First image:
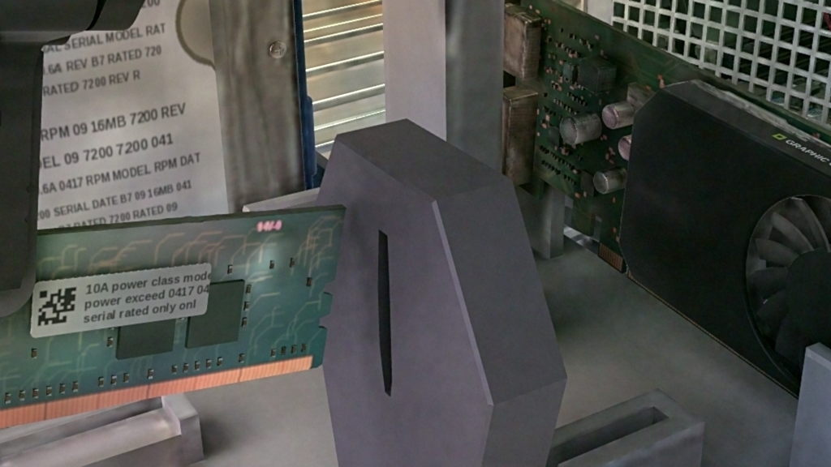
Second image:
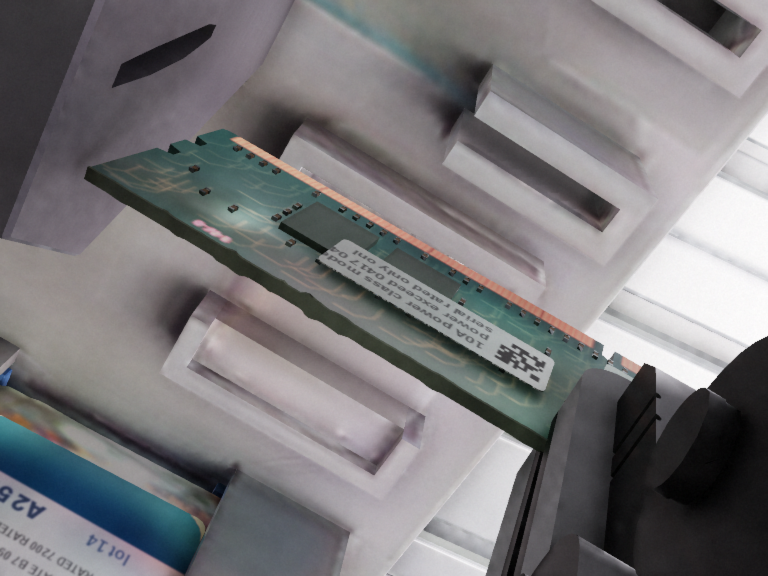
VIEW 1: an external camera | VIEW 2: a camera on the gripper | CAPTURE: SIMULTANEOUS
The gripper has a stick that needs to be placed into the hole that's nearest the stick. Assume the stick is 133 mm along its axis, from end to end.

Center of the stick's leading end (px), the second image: (162, 149)
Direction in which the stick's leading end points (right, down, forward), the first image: [0.78, -0.08, 0.62]
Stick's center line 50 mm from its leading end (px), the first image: (56, 324)
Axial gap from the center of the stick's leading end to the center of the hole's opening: 4.4 mm
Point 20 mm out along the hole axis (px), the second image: (313, 140)
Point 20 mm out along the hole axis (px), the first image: (278, 348)
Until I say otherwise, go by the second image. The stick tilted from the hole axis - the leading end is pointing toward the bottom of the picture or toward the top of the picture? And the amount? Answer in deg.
Down, 1 degree
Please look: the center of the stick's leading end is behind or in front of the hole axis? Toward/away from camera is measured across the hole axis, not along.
Behind
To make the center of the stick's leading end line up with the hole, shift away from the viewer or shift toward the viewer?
Toward
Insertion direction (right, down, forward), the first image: [0.86, -0.24, 0.46]
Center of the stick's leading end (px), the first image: (332, 287)
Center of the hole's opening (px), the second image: (170, 53)
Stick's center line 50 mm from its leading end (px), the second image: (513, 355)
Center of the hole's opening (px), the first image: (384, 315)
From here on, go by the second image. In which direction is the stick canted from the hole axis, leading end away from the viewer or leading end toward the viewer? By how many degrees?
Away, 13 degrees
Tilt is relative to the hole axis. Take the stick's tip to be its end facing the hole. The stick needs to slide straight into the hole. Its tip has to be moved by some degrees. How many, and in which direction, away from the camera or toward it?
13 degrees, toward the camera.
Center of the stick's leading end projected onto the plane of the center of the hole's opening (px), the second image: (131, 130)
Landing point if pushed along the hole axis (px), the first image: (354, 280)
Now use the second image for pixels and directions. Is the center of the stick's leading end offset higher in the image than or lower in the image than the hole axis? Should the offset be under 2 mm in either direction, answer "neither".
Lower
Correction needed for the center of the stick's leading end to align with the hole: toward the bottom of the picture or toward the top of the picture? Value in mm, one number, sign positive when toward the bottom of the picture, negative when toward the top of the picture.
-10.6
